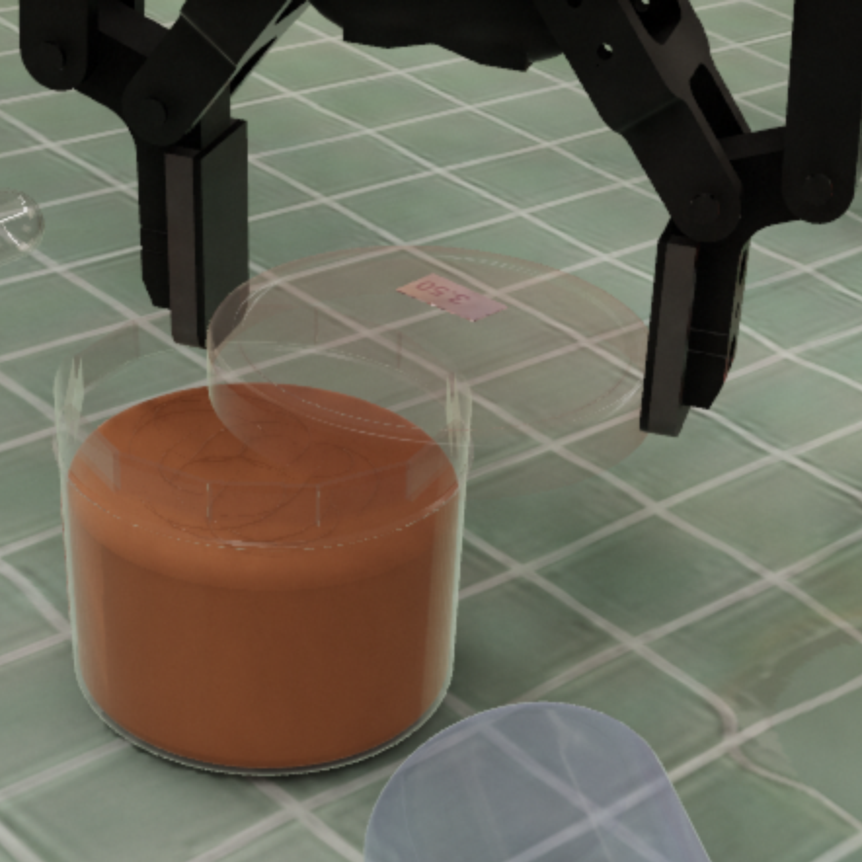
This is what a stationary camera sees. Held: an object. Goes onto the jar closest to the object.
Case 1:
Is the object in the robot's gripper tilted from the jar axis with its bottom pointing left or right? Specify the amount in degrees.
Right, 1°

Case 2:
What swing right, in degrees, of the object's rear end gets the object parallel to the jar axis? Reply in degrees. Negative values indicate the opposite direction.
1

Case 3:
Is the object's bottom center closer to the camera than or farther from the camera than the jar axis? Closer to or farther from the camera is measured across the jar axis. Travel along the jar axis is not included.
Closer

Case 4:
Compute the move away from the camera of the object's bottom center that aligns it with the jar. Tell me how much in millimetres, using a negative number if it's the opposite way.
13
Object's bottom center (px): (435, 387)
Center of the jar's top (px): (267, 387)
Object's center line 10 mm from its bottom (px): (436, 338)
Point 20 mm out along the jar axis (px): (267, 291)
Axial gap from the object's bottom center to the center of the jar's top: 9 mm
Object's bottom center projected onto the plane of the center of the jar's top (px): (432, 430)
